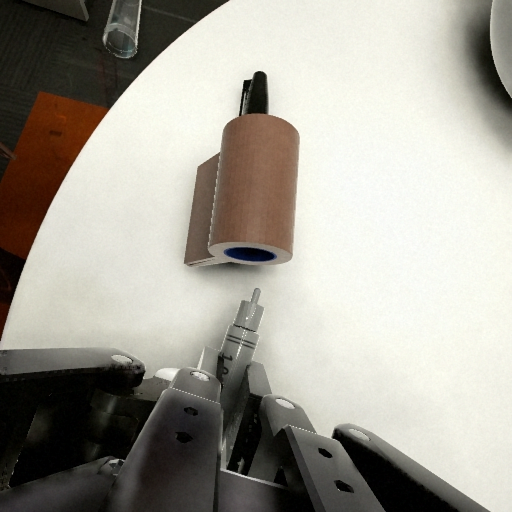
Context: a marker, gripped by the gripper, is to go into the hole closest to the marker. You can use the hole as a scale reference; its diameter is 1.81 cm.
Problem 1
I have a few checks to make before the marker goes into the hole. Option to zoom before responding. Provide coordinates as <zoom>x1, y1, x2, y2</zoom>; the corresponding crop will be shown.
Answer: <zoom>140, 180, 350, 390</zoom>
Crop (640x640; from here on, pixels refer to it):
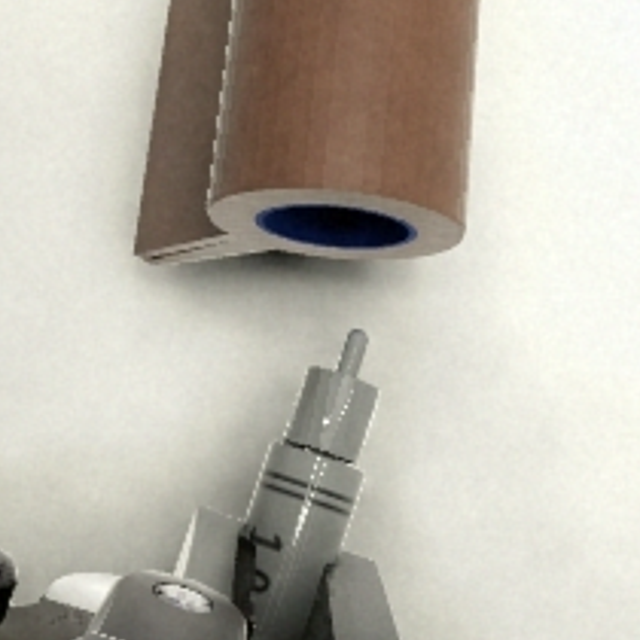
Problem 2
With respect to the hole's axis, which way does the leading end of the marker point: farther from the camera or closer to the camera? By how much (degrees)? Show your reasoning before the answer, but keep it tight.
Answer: If it were straight, the marker would be seen about 80° from end-on
It's seen about 80° from end-on
Its tail end leans 80 - 80 = 0°
Answer: 0°
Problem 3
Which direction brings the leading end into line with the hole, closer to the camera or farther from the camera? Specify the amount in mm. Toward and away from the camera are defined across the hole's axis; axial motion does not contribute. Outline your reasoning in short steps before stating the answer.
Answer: Leading end at (361, 329), hole at (335, 228)
Gap along the axis ≈ 10.8 mm
Pushed straight in, it lands at (368, 247)
Its miss has a component of 15.8 px farther from the camera
Scale that way ≈ 2.02 px/mm
Offset = 15.8 / 2.02 = 7.8 mm
Answer: 7.8 mm closer
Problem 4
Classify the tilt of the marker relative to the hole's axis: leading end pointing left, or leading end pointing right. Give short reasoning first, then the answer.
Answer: Leading end at (361, 329)
30 mm back along its center line: (282, 565)
If it were straight, that would be at (339, 578)
The difference has a component of 58.2 px left
At about 8.4 px/mm, that's 58.2 / 8.4 = 6.9 mm
Its tail end leans asin(6.9 / 30) = 13° that way, so its leading end points right
Answer: right
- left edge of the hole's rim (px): (261, 221)
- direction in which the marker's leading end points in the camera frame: [0.31, -0.92, 0.25]
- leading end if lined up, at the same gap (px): (327, 315)
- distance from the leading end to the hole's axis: 8.9 mm
